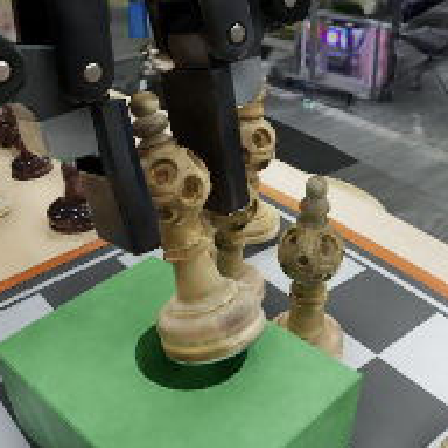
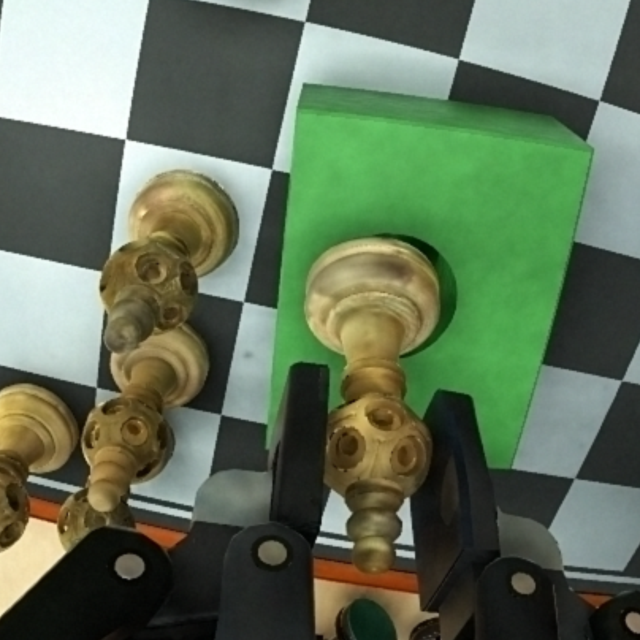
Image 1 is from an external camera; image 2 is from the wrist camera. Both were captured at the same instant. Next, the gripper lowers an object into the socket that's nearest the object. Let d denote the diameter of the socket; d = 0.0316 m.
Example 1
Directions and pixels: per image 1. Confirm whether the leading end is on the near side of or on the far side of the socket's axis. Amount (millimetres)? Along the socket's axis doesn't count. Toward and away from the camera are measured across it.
0.9 mm to the near side

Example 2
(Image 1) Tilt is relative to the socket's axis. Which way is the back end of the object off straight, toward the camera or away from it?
Away from the camera, by 13.9°.

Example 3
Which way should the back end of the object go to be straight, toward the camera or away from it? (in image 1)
Toward the camera, by 13.9°.

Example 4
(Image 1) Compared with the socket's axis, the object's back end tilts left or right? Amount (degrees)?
13.8° left
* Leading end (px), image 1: [215, 337]
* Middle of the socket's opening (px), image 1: [190, 349]
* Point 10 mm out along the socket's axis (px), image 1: [188, 321]
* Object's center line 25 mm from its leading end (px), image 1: [188, 253]
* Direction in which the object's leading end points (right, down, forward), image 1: [0.26, 0.84, 0.48]
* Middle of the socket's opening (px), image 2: [388, 299]
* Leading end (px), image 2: [372, 284]
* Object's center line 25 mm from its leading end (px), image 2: [374, 372]
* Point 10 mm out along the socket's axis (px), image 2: [391, 319]
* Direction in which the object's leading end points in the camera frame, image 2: [0.03, -0.71, 0.70]
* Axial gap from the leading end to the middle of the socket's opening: 4.6 mm
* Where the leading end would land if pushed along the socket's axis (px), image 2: [371, 275]
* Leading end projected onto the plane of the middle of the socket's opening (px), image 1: [216, 350]

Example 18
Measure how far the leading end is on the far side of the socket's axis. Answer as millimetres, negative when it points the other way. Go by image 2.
-6.4

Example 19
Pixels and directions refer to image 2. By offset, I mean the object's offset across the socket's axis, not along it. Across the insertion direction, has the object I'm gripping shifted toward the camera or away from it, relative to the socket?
It has shifted toward the camera.
